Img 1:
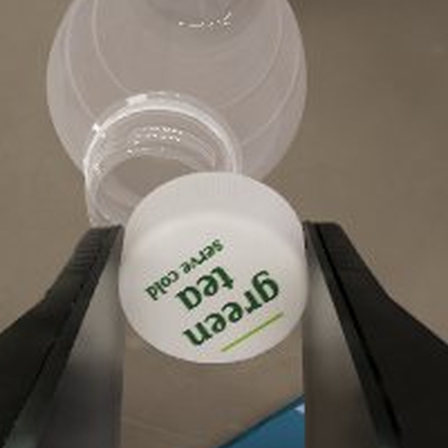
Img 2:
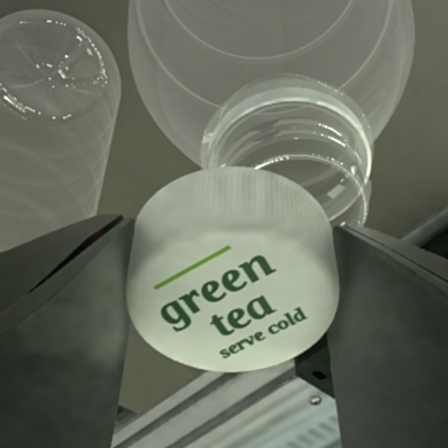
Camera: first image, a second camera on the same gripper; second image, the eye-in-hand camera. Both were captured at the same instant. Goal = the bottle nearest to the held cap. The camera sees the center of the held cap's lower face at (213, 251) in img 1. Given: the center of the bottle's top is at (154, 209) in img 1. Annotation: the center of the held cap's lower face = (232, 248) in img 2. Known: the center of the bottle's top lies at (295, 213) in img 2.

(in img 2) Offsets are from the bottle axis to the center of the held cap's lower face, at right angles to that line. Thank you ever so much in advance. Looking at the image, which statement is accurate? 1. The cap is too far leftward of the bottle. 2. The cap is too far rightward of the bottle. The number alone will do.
1
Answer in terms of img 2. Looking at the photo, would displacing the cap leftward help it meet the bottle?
No
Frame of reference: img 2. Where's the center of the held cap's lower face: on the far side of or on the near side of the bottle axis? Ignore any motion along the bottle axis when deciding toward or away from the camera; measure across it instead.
Near side
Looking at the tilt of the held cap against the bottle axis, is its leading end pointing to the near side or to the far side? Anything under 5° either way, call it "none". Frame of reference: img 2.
none
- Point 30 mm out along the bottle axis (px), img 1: (137, 315)
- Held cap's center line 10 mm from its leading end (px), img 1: (213, 287)
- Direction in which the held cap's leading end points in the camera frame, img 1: [0.02, -0.55, 0.84]
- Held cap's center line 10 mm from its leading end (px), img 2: (233, 295)
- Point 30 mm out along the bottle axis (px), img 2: (315, 355)
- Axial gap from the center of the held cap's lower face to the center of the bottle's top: 10.9 mm
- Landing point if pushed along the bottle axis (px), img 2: (231, 203)
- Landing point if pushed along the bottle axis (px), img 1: (214, 216)
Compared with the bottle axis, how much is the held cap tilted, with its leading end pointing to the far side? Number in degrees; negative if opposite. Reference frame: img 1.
-1
